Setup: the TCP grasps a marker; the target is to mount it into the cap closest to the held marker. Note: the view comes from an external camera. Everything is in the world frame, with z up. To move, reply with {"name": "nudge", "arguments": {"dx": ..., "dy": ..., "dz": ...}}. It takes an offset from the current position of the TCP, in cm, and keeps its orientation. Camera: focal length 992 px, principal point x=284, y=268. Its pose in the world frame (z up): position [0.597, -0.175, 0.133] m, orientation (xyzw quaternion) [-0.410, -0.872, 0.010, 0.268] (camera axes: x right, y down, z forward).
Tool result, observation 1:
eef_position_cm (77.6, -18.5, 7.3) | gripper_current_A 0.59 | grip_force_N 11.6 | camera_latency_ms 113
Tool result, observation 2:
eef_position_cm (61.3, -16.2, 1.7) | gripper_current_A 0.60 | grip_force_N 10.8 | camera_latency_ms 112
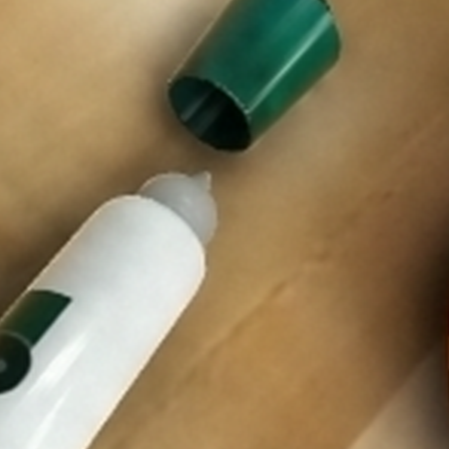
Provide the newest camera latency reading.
112 ms
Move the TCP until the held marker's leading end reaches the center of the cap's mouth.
{"name": "nudge", "arguments": {"dx": -0.6, "dy": -0.6, "dz": 0.3}}
